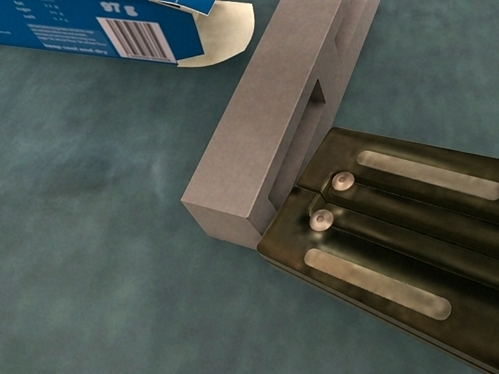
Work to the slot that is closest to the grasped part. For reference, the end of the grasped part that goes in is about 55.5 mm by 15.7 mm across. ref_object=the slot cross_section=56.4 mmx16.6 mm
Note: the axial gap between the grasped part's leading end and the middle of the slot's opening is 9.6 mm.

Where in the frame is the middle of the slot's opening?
(299, 145)
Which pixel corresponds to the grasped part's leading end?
(301, 195)
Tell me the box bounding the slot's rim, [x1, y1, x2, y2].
[267, 77, 326, 216]
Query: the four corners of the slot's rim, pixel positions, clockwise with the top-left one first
(318, 77), (326, 103), (280, 216), (267, 197)
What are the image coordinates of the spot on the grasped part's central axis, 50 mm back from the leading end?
(436, 240)
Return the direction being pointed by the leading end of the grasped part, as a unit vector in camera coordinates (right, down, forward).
[-0.72, -0.26, 0.65]
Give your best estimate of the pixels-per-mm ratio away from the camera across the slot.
1.0
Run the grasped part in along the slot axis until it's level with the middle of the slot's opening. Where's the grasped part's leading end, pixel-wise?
(278, 190)
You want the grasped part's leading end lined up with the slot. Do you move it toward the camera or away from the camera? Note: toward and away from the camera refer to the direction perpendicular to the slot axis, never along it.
away
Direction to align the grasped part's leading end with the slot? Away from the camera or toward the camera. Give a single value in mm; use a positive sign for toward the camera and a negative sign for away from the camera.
-11.5
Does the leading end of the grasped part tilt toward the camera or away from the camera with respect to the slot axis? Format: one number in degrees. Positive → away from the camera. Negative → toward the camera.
13
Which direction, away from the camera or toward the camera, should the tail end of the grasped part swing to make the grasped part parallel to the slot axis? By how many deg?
away, 13°
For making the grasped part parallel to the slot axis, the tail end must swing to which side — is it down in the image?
no
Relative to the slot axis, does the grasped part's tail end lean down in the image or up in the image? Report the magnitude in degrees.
down, 4°
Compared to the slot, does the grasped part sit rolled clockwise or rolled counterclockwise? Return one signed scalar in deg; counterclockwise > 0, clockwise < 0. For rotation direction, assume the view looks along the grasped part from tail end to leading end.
-2
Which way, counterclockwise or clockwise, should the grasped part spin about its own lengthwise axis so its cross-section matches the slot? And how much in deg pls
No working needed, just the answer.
counterclockwise, 2°
